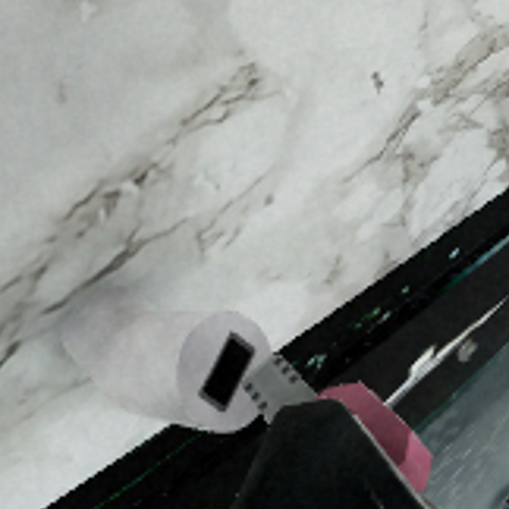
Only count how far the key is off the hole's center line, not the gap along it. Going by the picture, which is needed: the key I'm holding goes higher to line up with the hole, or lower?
lower
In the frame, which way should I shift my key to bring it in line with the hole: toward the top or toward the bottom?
bottom
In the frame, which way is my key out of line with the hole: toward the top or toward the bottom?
top
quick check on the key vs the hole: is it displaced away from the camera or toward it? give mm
toward the camera, 2.7 mm
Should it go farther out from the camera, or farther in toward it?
Farther out from the camera, 2.7 mm.
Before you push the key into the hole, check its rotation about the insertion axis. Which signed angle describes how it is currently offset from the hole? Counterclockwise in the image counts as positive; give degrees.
-8°
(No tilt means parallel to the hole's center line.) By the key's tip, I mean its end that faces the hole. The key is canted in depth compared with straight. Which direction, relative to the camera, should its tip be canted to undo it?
Toward the camera
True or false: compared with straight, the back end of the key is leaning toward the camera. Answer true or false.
true
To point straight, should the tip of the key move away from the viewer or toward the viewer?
toward
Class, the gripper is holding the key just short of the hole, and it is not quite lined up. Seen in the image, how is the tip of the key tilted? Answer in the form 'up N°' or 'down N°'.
up 23°
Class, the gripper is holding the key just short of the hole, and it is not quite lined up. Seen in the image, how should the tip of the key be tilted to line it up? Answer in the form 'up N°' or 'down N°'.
down 23°
